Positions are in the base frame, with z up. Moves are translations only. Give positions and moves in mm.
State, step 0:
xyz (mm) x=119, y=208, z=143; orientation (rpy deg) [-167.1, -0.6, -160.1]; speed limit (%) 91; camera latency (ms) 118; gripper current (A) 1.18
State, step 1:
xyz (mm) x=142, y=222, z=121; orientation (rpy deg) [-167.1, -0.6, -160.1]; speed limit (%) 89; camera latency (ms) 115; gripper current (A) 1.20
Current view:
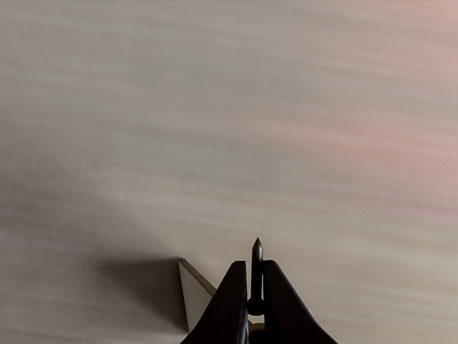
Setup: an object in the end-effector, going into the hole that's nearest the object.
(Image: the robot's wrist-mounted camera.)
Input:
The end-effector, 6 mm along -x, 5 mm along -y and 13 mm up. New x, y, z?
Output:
x=136, y=217, z=134
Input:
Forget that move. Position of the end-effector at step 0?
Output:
x=119, y=208, z=143
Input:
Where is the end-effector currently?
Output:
x=142, y=222, z=121
